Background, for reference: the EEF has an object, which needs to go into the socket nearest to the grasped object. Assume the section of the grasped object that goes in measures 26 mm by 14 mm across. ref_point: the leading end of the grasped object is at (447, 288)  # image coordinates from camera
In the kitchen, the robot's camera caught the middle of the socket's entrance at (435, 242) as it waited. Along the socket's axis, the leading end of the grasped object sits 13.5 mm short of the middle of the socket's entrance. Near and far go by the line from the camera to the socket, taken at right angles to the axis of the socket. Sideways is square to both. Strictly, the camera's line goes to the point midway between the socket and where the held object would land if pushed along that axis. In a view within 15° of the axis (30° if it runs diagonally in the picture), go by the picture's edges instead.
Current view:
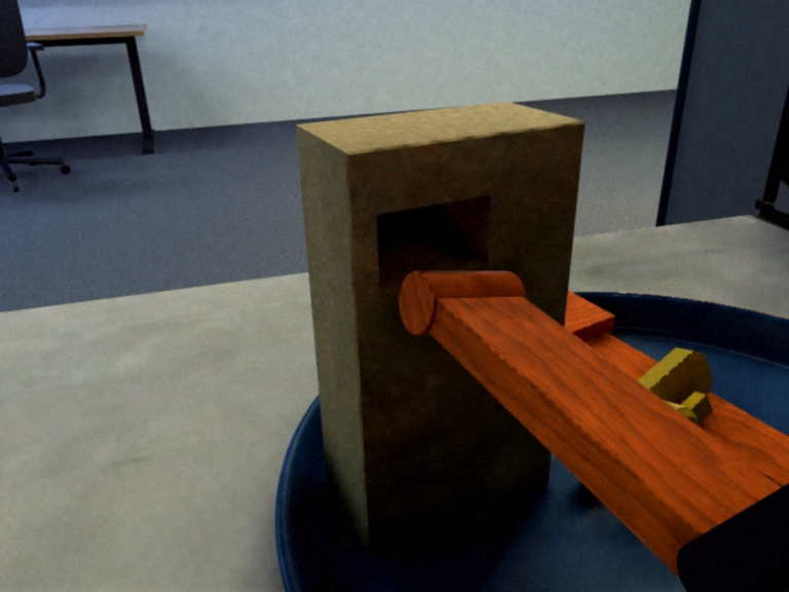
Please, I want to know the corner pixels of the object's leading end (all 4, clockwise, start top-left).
(403, 271), (495, 271), (485, 303), (395, 306)
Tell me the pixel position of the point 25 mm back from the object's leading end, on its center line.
(510, 341)
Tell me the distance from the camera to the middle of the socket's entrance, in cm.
16.6 cm
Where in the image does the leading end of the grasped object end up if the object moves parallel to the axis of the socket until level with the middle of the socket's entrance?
(420, 268)
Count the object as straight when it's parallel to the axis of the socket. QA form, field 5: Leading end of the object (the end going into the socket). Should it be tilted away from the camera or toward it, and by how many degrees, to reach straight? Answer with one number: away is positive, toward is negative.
5°
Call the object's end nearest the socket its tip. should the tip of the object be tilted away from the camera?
yes
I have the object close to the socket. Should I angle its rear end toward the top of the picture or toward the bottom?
Top
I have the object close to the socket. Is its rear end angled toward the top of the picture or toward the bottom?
Bottom
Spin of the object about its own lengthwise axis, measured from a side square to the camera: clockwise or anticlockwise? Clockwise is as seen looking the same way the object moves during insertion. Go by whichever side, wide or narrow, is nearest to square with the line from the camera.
anticlockwise
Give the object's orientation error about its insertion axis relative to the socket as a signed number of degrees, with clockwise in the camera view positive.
13°
